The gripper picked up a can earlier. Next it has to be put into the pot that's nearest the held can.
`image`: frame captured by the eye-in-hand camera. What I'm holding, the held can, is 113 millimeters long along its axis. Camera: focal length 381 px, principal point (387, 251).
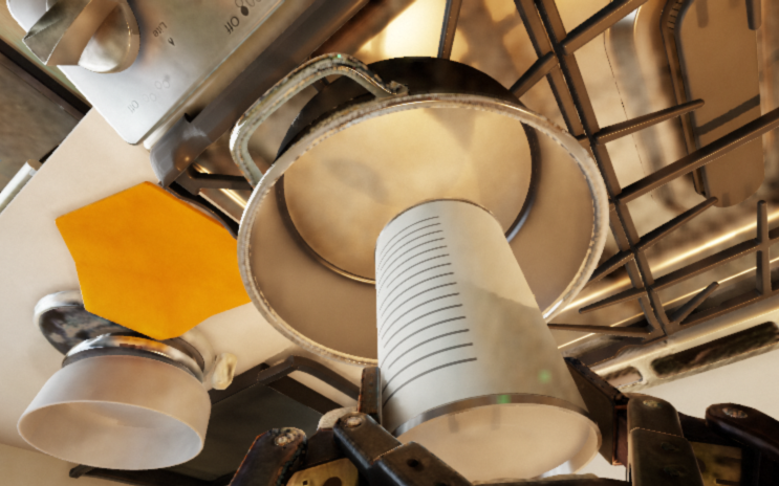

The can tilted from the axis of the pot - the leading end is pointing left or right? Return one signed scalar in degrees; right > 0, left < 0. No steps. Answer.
0.7
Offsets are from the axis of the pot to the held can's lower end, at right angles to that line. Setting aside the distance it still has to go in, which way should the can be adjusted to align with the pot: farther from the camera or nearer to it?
Farther
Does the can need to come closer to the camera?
No.
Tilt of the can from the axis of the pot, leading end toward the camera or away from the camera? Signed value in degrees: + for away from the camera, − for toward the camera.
3.6
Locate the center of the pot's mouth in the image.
(424, 276)
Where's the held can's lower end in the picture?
(439, 252)
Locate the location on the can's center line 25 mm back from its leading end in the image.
(446, 283)
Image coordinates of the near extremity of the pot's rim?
(384, 114)
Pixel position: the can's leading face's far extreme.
(447, 297)
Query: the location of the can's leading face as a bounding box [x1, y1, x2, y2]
[374, 196, 504, 298]
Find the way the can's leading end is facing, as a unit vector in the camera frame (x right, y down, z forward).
[-0.04, -0.62, 0.78]
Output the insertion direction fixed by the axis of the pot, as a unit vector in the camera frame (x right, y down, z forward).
[-0.07, -0.67, 0.74]
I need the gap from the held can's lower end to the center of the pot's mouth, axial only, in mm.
4.9
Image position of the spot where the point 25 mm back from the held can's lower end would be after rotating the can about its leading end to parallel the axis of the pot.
(447, 284)
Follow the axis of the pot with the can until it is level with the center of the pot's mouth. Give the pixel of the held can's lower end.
(437, 247)
